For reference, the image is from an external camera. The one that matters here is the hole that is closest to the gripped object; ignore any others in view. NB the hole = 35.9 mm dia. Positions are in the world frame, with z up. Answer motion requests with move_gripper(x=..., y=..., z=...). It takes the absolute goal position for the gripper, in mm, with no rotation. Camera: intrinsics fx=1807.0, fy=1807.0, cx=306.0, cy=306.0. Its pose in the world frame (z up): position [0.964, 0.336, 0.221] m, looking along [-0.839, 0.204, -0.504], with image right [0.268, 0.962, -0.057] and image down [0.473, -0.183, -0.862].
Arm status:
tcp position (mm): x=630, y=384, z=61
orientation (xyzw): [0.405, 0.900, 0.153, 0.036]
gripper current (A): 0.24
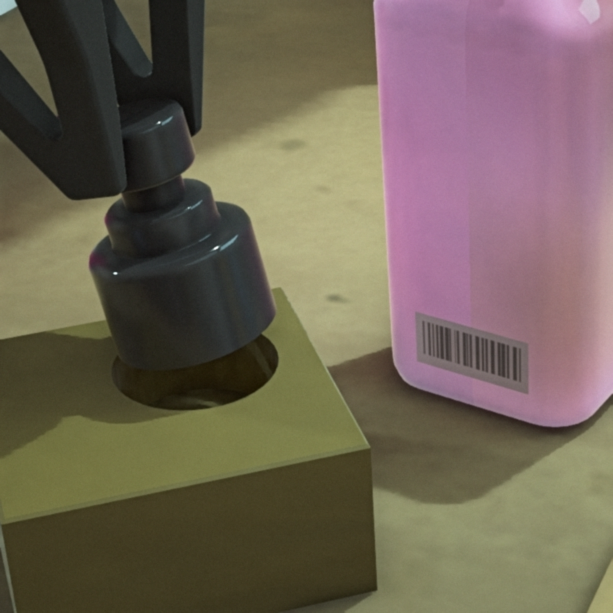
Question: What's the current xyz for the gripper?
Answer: x=630, y=384, z=61

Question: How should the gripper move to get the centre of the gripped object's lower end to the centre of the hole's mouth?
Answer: move_gripper(x=631, y=383, z=53)
